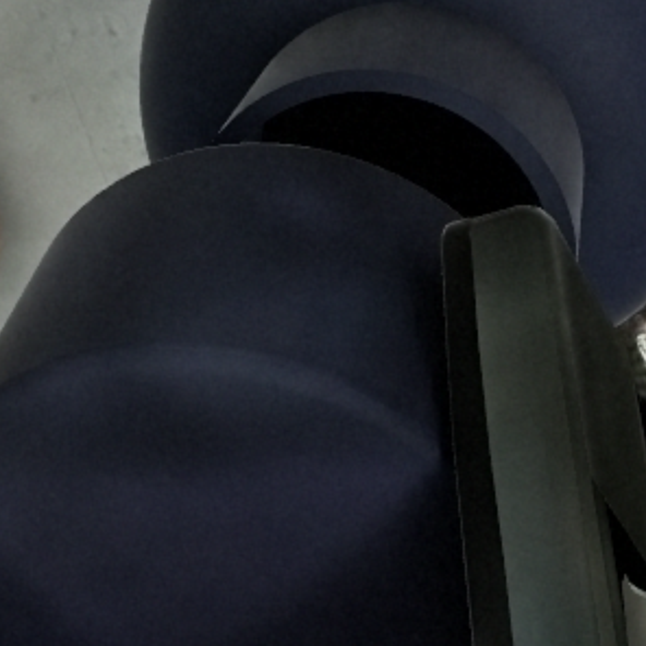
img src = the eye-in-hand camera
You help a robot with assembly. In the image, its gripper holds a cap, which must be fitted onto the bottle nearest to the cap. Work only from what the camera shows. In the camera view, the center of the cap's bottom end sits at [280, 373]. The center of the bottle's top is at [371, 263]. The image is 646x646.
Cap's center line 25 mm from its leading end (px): [221, 593]
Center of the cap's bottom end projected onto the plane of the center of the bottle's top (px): [322, 275]
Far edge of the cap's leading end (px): [211, 546]
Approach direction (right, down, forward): [0.25, -0.49, 0.84]
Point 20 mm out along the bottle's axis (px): [331, 371]
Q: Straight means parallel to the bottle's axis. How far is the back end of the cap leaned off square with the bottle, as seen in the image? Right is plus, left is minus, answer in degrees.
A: 5°
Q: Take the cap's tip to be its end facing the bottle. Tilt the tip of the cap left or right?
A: Right
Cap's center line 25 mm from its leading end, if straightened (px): [198, 562]
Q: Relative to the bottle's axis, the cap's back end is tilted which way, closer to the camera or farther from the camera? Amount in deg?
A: Farther, 4 deg
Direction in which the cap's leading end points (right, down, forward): [0.19, -0.58, 0.80]
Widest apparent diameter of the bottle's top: 404 px
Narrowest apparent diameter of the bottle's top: 357 px
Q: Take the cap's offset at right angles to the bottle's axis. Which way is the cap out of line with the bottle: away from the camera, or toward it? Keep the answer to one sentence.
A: It is out of line away from the camera.
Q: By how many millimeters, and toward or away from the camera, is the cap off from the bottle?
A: 3.0 mm away from the camera.
